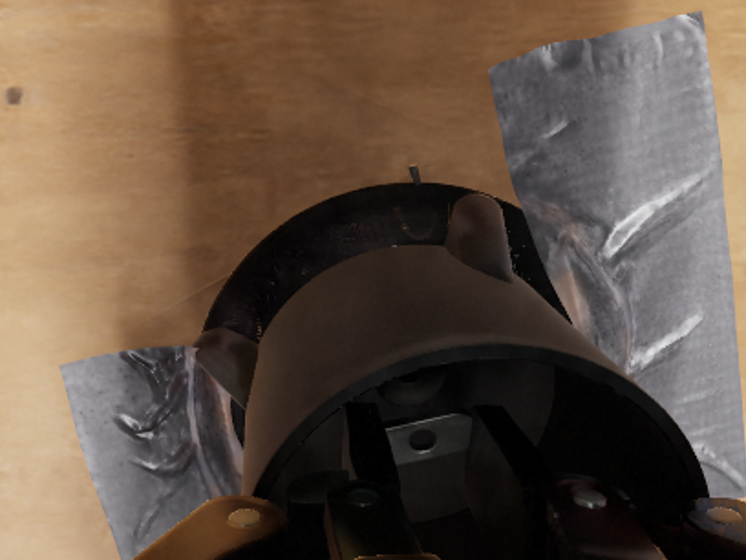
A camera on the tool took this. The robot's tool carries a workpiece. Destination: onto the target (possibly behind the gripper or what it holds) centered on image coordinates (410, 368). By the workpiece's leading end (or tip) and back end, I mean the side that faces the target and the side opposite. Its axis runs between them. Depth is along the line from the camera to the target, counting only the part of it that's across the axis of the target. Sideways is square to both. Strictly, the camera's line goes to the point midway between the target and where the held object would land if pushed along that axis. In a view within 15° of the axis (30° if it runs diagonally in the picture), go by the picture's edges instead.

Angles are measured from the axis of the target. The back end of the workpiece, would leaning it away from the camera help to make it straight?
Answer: No

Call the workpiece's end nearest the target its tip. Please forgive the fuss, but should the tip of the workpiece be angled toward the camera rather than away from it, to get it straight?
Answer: No

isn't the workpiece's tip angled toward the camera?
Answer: yes

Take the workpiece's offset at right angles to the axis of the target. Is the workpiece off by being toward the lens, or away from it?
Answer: Away from the lens, 5 mm.

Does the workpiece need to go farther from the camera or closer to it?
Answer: Closer to the camera, by 5 mm.

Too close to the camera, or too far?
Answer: Too far.

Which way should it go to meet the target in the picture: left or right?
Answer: Right

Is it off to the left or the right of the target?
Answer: left
